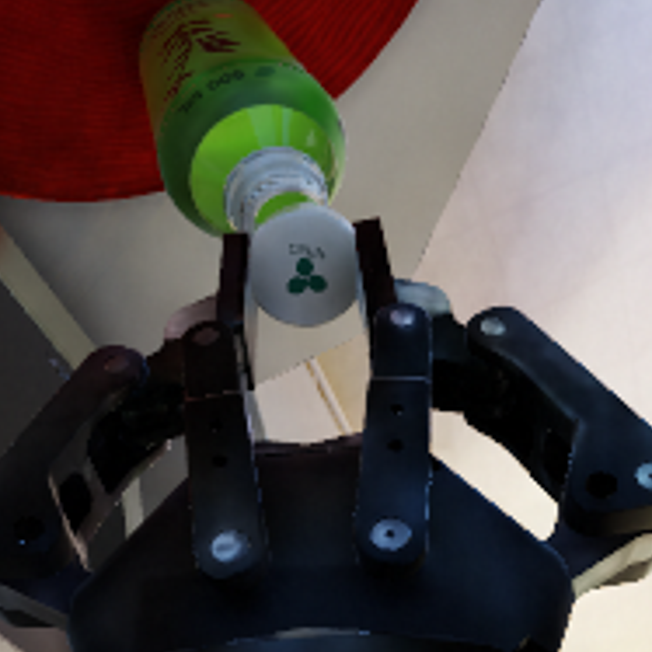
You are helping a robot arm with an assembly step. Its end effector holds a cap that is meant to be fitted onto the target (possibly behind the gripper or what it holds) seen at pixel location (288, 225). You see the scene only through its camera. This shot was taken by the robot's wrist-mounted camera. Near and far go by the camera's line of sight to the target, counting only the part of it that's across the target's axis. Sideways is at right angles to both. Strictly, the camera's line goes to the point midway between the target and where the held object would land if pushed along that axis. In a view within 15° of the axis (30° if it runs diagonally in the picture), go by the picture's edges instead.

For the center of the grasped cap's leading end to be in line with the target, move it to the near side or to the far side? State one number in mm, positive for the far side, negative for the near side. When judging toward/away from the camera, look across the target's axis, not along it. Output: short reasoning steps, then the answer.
Leading end at [306, 258], target at [288, 225]
Gap along the axis ≈ 19.4 mm
Pushed straight on, it lands at [290, 226]
Its miss has a component of 1.7 px to the far side
Scale that way ≈ 3.06 px/mm
Offset = 1.7 / 3.06 = 0.6 mm
So: -0.6
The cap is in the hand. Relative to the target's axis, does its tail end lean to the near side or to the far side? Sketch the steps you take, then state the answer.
Leading end at [306, 258]
10 mm back along its center line: [305, 265]
If it were straight, that would be at [314, 276]
The difference has a component of 12.9 px to the near side
At about 3.32 px/mm, that's 12.9 / 3.32 = 3.9 mm
Its tail end leans asin(3.9 / 10) = 23° that way, so its leading end points to the far side
So: near side
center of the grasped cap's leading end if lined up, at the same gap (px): [304, 257]
